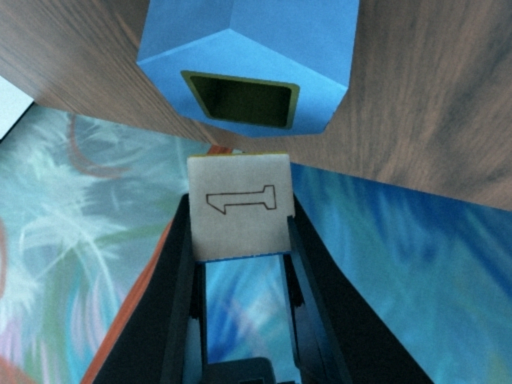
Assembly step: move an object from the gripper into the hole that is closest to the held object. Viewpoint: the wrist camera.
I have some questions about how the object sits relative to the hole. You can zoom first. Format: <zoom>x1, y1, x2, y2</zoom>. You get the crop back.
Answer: <zoom>140, 80, 390, 330</zoom>
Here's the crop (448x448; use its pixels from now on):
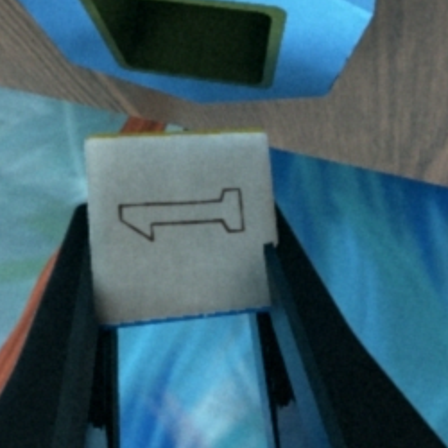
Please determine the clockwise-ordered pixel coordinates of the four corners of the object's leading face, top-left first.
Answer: (83, 132), (269, 126), (227, 160), (92, 167)
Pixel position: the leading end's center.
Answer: (169, 149)
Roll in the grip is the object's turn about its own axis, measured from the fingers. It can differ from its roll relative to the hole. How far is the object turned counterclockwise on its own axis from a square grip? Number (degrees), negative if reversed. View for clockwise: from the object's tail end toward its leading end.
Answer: -7
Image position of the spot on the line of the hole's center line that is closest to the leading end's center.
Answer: (169, 148)
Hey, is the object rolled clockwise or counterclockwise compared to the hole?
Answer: clockwise
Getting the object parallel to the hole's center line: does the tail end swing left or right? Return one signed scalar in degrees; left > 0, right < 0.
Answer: 14
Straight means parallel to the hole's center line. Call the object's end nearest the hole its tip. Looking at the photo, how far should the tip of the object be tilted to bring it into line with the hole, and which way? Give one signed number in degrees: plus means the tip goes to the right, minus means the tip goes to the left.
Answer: 14°
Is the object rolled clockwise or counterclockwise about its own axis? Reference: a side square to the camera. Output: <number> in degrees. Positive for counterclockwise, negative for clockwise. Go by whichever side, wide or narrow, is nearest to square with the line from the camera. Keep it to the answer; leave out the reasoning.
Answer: -7
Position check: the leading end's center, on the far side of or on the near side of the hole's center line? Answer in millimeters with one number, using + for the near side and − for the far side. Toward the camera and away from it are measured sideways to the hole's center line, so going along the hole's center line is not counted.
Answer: -0.9
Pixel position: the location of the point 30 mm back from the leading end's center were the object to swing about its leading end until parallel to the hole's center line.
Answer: (142, 305)
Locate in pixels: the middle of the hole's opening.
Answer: (187, 45)
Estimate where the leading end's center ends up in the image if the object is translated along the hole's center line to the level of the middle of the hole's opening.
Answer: (187, 47)
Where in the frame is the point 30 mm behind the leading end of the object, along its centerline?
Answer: (181, 306)
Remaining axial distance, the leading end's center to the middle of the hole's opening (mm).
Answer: 21.0 mm
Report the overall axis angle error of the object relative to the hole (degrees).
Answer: 14 deg
